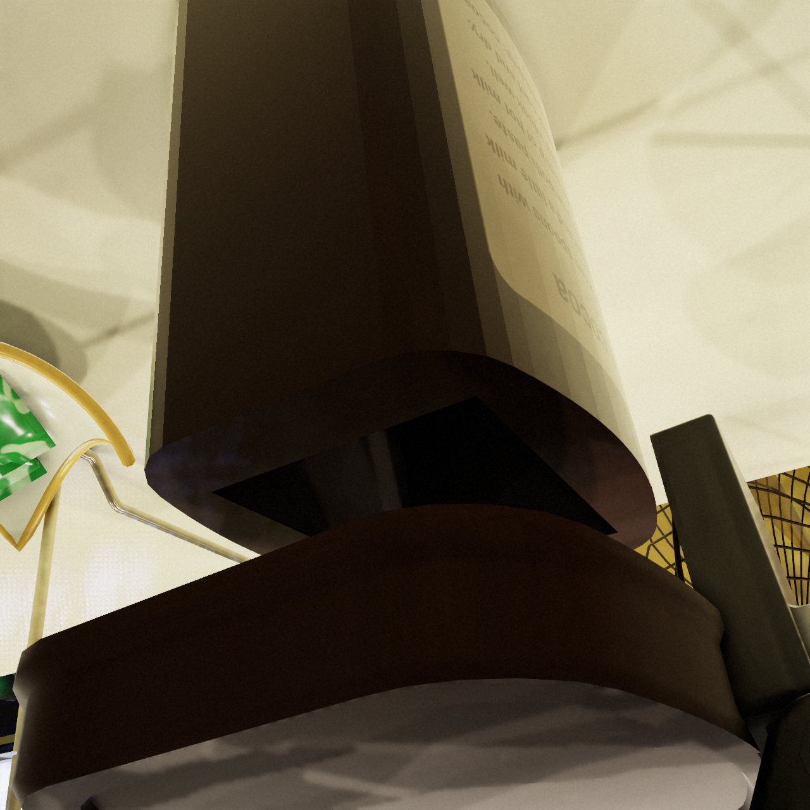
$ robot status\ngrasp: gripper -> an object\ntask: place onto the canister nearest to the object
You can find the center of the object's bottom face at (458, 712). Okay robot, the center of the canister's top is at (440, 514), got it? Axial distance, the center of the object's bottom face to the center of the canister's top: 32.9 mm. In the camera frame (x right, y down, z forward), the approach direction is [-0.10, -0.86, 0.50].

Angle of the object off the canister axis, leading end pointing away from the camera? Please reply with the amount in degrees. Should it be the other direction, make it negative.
8
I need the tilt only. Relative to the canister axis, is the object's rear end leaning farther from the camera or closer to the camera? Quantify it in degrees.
closer, 8°
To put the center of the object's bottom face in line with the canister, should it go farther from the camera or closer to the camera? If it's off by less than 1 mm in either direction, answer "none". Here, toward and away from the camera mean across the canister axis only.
farther
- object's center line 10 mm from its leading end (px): (469, 798)
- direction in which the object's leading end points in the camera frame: [-0.09, -0.78, 0.62]
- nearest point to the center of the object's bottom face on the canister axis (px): (469, 728)
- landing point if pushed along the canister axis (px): (427, 475)
